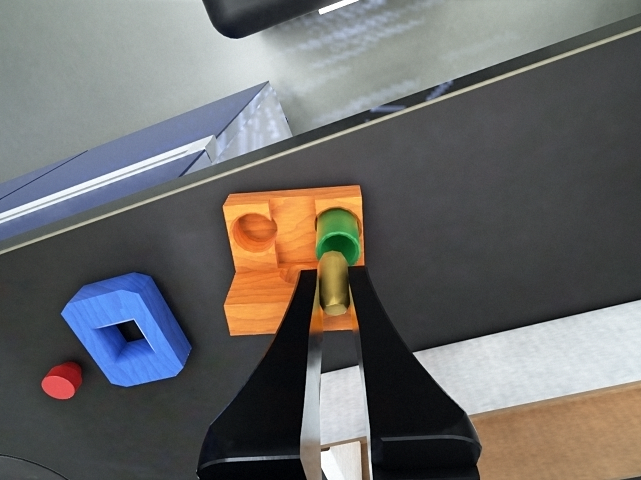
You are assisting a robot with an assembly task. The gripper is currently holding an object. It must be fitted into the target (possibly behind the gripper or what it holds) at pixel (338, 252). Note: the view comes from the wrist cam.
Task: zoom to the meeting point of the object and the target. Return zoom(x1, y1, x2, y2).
zoom(260, 200, 400, 340)
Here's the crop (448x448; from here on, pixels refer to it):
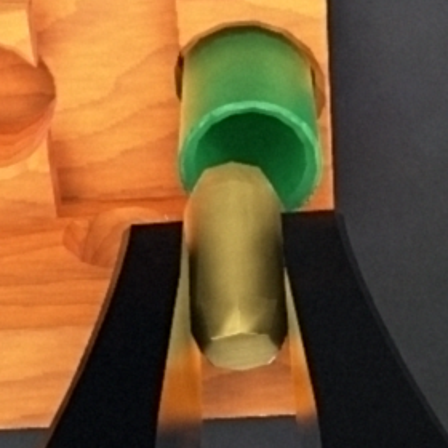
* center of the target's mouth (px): (250, 166)
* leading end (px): (232, 182)
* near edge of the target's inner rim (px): (248, 111)
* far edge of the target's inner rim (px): (251, 219)
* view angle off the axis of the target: 29.5°
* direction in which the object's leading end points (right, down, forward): [-0.02, -0.79, 0.61]
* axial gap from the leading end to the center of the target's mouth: 6 mm
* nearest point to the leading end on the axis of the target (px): (251, 193)
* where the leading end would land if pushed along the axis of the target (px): (232, 156)

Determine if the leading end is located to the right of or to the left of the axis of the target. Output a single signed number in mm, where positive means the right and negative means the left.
-2

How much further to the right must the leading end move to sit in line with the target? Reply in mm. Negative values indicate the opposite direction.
+2

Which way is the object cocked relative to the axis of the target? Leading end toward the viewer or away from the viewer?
toward

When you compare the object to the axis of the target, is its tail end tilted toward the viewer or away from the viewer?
away

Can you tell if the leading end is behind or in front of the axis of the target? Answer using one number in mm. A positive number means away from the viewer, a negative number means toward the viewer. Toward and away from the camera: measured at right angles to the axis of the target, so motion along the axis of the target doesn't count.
-2

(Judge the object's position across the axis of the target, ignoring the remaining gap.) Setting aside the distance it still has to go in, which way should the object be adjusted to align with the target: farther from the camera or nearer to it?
Farther
